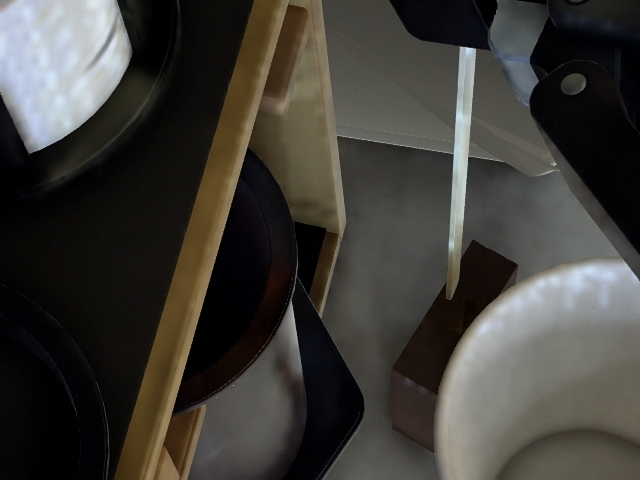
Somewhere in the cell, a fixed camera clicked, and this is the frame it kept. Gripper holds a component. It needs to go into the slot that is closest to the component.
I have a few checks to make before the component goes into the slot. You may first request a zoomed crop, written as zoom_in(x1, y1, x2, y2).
zoom_in(400, 230, 520, 350)
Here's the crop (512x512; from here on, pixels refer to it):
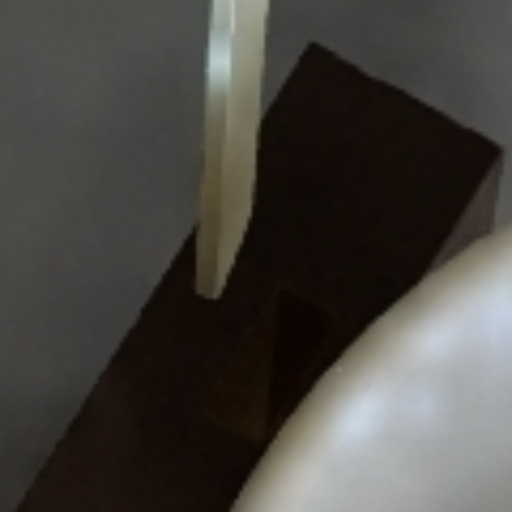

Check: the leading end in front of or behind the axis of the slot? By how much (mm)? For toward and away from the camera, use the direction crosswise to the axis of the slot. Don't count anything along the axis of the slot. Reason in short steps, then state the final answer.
Leading end at (223, 257), slot at (270, 363)
Gap along the axis ≈ 8.6 mm
Pushed straight in, it lands at (219, 303)
Its miss has a component of 56.2 px away from the viewer
Scale that way ≈ 15.16 px/mm
Offset = 56.2 / 15.16 = 3.7 mm
=> 3.7 mm behind

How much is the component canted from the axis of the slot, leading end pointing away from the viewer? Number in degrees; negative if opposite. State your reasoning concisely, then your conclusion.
Leading end at (223, 257)
30 mm back along its center line: (234, 87)
If it were straight, that would be at (235, 88)
The difference has a component of 0.4 px away from the viewer
At about 16.11 px/mm, that's 0.4 / 16.11 = 0.0 mm
Its rear end leans asin(0.0 / 30) = 0° that way
=> 0

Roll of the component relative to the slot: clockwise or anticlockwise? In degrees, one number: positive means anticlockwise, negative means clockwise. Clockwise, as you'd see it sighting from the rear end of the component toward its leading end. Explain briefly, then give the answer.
Across its leading end, its midline runs from (212, 253) to (233, 261)
Matched to the slot, that would run from (213, 252) to (233, 263)
So it's rolled about 10° anticlockwise
=> 10

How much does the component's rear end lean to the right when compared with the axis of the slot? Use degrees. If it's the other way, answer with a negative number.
0

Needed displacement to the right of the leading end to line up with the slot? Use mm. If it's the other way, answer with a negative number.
3.5

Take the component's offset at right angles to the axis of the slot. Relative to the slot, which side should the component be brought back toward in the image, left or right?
Right

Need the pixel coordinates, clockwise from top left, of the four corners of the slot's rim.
(280, 285), (338, 318), (261, 442), (202, 409)

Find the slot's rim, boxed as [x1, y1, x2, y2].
[202, 285, 338, 442]

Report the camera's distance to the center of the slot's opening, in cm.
51.1 cm

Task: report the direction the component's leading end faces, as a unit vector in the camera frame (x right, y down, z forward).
[0.04, 0.35, 0.93]

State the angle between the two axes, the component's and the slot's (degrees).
0
